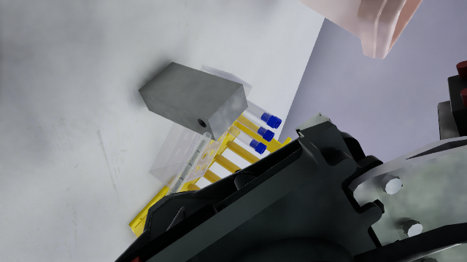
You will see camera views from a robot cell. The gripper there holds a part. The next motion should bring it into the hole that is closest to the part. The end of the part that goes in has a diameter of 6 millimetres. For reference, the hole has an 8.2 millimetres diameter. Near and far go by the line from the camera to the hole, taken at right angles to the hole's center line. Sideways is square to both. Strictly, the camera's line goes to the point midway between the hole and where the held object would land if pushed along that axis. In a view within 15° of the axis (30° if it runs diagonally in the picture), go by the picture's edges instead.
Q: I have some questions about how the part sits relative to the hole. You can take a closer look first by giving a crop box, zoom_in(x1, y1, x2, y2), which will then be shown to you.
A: zoom_in(160, 80, 260, 180)
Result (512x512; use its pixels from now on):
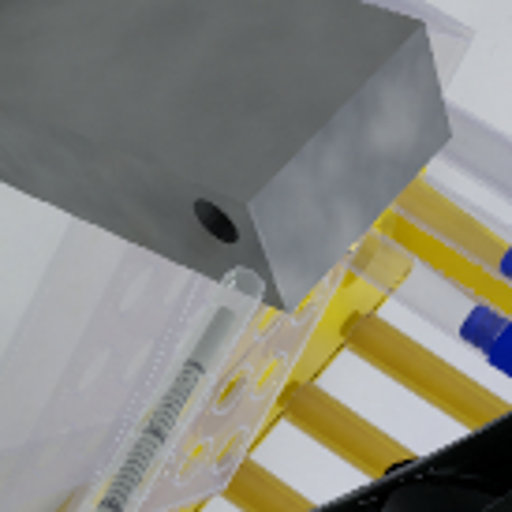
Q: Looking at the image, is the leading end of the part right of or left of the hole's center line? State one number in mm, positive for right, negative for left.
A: 8.8
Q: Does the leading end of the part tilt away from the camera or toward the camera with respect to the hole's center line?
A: Away
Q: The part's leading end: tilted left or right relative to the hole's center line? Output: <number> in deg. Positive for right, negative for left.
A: -9
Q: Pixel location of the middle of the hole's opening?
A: (215, 221)
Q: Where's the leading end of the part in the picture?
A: (248, 277)
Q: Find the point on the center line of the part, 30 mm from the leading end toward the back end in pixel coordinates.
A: (159, 426)
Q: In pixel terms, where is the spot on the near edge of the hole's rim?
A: (223, 212)
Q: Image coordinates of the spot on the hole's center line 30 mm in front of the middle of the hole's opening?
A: (72, 368)
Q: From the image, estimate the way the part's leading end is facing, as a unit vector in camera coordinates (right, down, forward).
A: [0.33, -0.63, 0.71]
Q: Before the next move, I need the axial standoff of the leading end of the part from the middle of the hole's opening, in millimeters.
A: 2.8 mm
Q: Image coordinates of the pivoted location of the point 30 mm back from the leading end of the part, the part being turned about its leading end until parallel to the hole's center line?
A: (106, 428)
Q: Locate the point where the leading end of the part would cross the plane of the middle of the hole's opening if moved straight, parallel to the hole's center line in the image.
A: (261, 264)
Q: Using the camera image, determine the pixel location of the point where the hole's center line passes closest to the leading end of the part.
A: (202, 234)
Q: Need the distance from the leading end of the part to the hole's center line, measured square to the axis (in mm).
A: 8.8 mm
